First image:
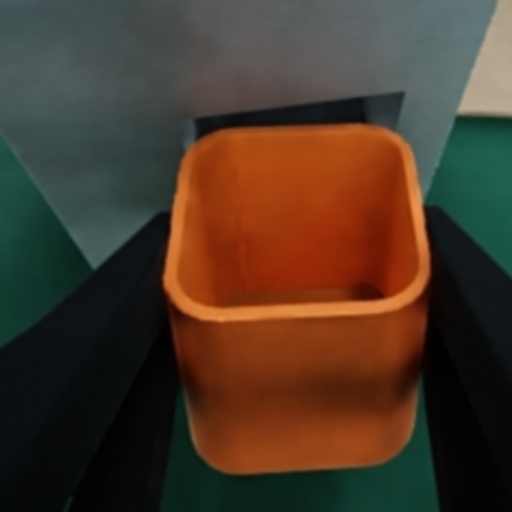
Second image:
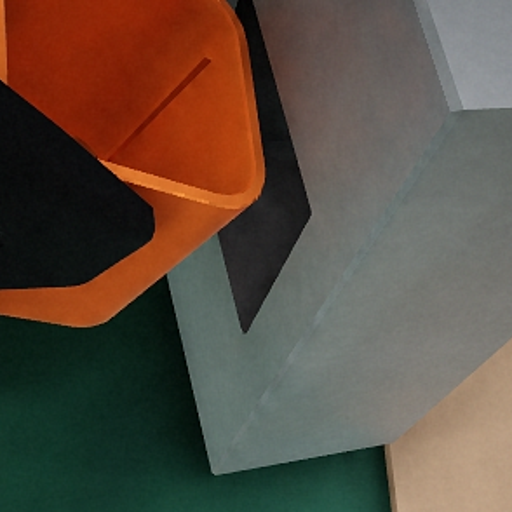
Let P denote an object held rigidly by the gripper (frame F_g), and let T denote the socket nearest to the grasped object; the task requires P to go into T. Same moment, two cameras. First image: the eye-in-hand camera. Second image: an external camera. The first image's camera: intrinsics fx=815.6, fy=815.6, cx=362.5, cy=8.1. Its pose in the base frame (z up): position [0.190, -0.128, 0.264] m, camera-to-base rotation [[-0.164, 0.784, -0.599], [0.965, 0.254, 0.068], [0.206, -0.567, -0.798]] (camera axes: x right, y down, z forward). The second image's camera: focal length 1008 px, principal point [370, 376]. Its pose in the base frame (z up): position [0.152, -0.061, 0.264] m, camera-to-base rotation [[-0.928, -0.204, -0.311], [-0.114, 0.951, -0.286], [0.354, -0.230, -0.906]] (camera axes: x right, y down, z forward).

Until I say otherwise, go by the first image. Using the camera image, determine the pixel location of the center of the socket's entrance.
[293, 156]
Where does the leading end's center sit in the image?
[300, 209]
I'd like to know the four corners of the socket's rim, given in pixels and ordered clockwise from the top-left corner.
[176, 120], [405, 90], [382, 184], [200, 211]
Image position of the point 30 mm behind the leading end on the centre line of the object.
[302, 388]
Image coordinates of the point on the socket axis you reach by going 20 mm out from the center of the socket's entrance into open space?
[311, 281]
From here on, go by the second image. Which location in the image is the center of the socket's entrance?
[244, 172]
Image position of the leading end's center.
[179, 176]
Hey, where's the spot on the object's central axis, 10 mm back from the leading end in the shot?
[108, 155]
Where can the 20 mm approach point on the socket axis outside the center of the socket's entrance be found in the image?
[90, 182]
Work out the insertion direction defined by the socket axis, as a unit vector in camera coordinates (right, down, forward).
[0.91, -0.14, 0.39]
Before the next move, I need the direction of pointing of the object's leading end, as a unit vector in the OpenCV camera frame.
[0.73, 0.13, 0.67]
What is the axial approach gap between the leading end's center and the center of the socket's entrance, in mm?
8.8 mm
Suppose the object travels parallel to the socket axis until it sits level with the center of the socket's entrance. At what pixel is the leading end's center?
[244, 172]
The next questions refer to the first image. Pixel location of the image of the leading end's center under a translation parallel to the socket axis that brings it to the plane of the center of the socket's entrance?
[292, 157]
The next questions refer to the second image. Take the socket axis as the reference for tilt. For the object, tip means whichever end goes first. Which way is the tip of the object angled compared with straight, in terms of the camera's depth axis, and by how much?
Away from the camera, 17°
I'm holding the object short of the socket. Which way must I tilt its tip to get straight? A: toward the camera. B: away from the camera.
A
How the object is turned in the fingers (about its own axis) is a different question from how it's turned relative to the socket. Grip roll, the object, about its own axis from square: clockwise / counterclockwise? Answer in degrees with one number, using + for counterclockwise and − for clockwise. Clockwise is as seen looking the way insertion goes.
0
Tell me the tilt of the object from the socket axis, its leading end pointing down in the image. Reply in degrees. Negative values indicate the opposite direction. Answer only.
18
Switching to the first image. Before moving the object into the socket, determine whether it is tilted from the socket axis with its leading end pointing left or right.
right
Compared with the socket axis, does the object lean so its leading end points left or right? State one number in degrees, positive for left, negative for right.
-6
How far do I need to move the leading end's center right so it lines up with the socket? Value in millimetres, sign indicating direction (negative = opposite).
0.1
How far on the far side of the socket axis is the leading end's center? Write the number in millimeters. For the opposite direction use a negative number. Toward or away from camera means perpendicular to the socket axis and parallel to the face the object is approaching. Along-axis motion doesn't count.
0.1
